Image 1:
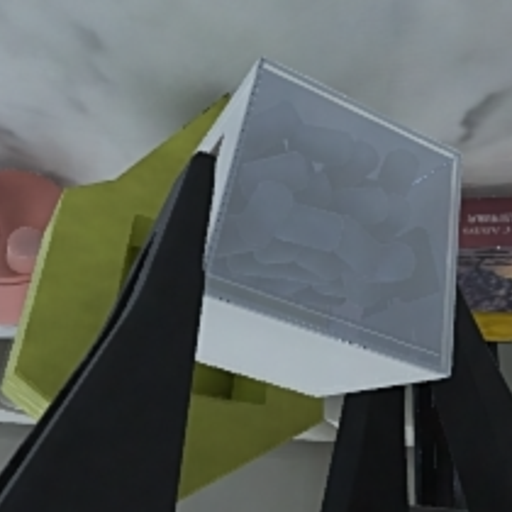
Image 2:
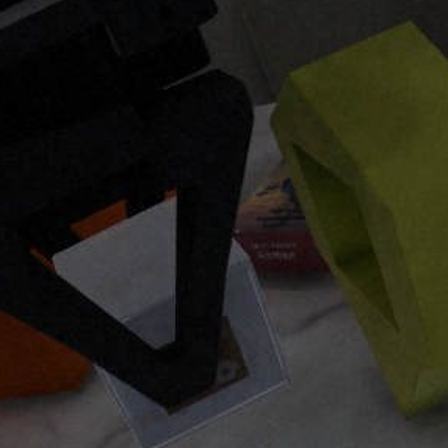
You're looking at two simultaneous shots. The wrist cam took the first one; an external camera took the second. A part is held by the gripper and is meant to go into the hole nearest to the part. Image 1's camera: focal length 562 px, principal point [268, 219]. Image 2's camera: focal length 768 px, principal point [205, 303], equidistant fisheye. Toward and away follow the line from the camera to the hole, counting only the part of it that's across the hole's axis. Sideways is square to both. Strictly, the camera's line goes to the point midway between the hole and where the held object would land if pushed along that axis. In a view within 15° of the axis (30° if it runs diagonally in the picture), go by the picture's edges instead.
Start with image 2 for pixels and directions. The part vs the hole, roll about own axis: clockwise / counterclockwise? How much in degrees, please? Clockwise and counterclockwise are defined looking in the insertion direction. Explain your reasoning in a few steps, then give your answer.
Across its leading end, its midline runs from [218, 218] to [262, 340]
Matched to the hole, that would run from [215, 215] to [265, 345]
So it's rolled about 6° clockwise
Final answer: 6° clockwise
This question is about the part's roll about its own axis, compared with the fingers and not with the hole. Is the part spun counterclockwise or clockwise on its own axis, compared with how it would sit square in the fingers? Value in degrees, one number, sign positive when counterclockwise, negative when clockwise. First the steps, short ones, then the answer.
Across its leading end, its midline runs from [218, 218] to [262, 340]
Square in the fingers, that would run from [216, 216] to [264, 343]
So it's rolled about 4° clockwise
Final answer: -4
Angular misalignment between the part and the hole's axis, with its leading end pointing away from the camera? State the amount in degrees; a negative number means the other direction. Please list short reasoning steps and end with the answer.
If it were straight, the part would be seen about 86° from end-on
It's seen about 81° from end-on
Its back end leans 86 - 81 = 5° closer to the camera, so its leading end points farther from the camera
Final answer: 5
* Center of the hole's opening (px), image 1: [199, 308]
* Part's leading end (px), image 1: [250, 277]
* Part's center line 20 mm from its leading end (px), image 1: [289, 252]
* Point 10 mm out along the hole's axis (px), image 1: [213, 299]
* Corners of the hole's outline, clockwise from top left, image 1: [134, 213], [277, 254], [265, 405], [100, 378]
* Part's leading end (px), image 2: [242, 283]
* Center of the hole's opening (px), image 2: [344, 232]
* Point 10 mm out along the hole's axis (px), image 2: [312, 248]
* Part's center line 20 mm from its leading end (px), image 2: [175, 316]
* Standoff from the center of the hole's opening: 31.4 mm
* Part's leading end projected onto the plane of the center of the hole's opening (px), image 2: [344, 232]
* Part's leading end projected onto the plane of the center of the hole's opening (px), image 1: [198, 309]
